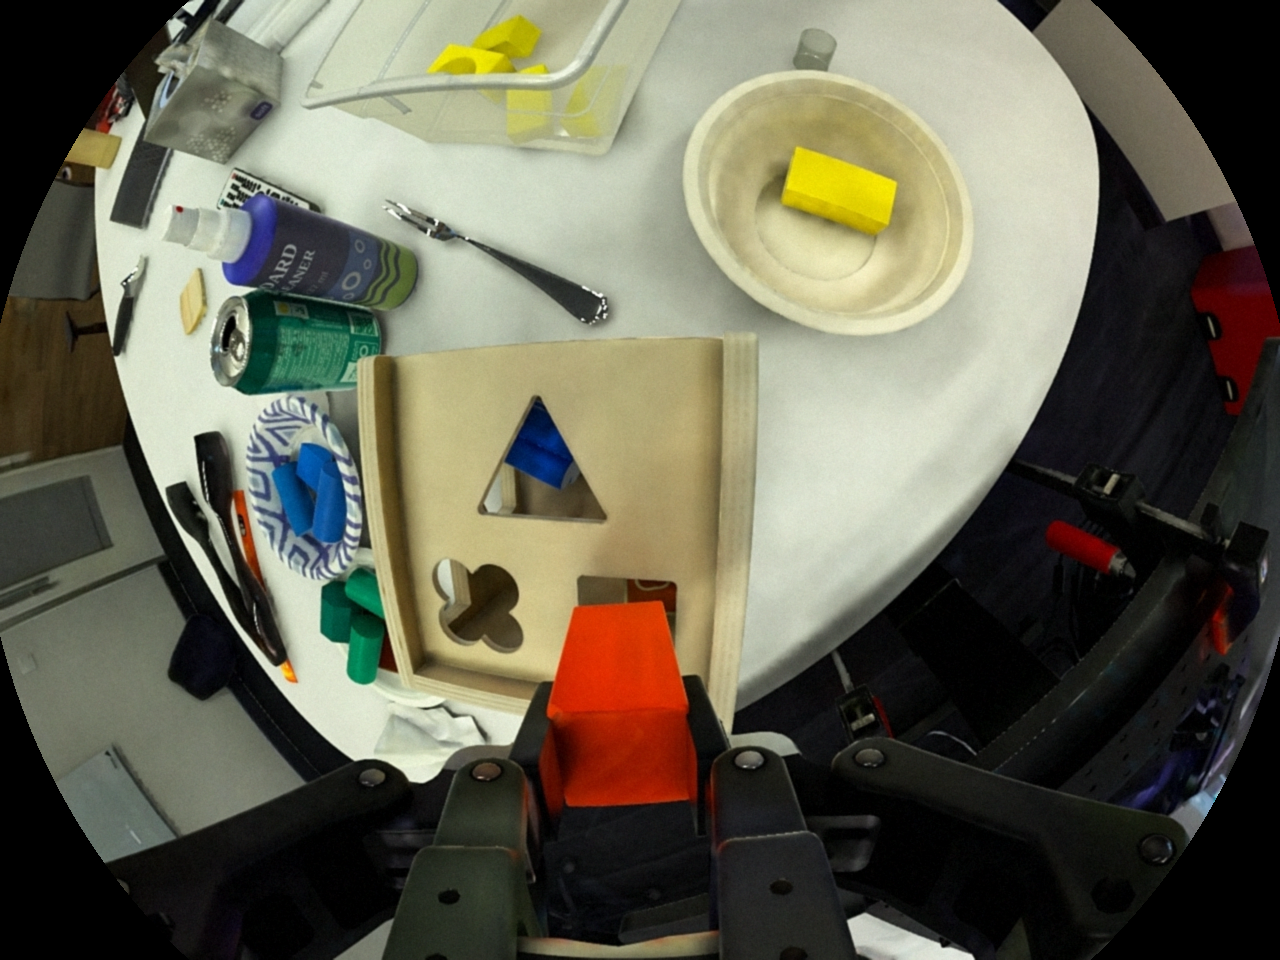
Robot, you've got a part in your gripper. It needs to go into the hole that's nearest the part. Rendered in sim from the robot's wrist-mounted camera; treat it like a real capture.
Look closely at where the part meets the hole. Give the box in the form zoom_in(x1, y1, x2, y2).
zoom_in(430, 510, 750, 830)
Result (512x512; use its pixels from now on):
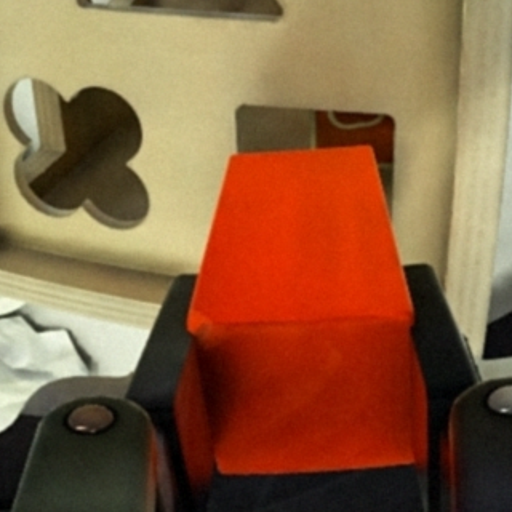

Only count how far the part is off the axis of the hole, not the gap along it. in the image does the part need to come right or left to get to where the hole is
left

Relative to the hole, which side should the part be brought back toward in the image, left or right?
Left

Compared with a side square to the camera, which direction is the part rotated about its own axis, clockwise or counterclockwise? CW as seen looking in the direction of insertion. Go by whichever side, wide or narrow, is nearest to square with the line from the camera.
Counterclockwise

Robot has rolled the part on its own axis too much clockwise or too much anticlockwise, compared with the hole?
anticlockwise

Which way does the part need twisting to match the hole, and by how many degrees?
Clockwise, 5°

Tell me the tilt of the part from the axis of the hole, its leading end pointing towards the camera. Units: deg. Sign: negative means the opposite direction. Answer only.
-9

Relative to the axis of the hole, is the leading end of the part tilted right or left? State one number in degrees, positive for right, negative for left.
-10

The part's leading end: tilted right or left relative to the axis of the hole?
Left
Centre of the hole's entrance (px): (314, 181)
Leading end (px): (306, 212)
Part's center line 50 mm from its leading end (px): (310, 360)
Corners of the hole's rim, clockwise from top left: (235, 103), (395, 114), (390, 252), (242, 238)
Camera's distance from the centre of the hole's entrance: 16.3 cm
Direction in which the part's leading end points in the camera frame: [-0.05, -0.10, 0.99]
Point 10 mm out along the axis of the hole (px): (305, 203)
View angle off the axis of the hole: 31°
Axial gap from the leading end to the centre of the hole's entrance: 1.29 cm
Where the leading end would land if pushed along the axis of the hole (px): (317, 183)
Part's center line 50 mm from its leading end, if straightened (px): (241, 376)
